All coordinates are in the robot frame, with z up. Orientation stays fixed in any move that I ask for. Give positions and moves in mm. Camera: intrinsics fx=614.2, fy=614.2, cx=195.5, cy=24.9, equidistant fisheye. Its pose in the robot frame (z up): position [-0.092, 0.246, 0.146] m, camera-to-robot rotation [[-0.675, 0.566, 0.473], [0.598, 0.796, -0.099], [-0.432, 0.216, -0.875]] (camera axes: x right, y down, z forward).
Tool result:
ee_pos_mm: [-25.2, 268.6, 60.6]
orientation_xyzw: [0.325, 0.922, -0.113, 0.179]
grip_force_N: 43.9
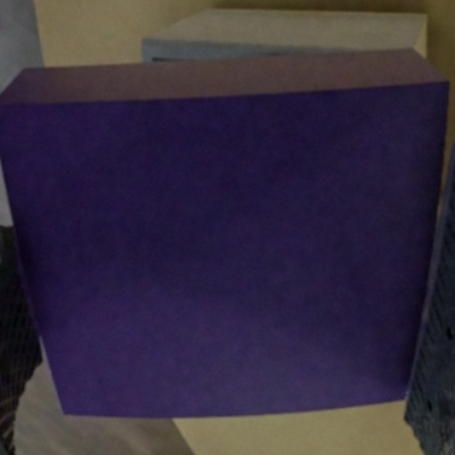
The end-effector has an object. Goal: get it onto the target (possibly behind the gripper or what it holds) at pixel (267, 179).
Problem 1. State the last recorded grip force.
43.9 N
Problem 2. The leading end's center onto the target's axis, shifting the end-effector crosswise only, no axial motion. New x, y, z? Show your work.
Now at [-25.2, 268.6, 60.6]
Move by [-0.5, 0.0, 0.0]
x: -25.2 - 0.5 = -25.7
y: 268.6 + 0.0 = 268.6
z: 60.6 + 0.0 = 60.6
Answer: [-25.7, 268.6, 60.6]
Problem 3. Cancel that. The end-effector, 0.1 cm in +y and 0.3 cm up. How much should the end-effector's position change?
[0.0, 1.0, 3.0]
